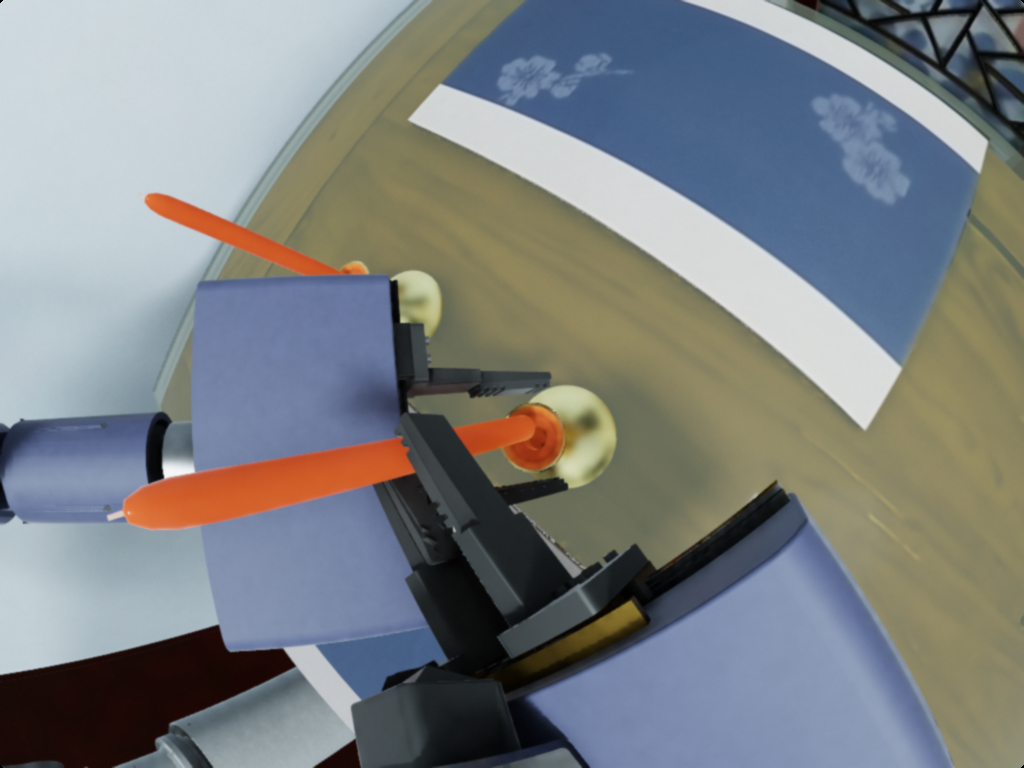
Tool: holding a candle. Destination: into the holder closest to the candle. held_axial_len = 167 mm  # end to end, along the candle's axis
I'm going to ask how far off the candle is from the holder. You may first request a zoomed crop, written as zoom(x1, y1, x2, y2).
zoom(450, 360, 590, 500)
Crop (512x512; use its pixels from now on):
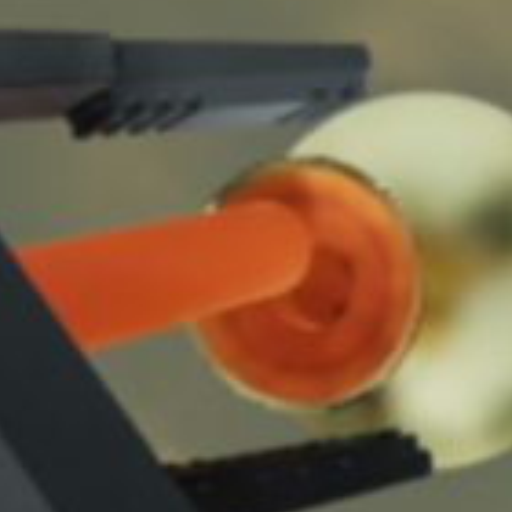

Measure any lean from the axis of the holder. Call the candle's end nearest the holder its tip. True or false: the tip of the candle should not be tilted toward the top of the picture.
True

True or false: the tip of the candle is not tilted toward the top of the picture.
False

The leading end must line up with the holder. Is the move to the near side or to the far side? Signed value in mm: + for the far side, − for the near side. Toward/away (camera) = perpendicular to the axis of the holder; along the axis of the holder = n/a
2.3

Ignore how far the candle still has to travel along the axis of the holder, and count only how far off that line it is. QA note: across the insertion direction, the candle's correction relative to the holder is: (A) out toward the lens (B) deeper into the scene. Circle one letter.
B

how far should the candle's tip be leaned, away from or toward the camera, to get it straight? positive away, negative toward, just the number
+6°

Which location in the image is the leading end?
(271, 246)

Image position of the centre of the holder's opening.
(299, 284)

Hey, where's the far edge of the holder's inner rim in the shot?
(193, 283)

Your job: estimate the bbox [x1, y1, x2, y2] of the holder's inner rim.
[194, 172, 408, 397]

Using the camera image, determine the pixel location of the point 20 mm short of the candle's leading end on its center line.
(197, 264)

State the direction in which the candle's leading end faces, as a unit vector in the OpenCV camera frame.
[0.45, -0.02, 0.89]

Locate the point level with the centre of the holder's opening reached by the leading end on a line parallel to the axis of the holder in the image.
(315, 248)

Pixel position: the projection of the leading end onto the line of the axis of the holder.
(253, 285)

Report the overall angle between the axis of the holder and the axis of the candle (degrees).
9
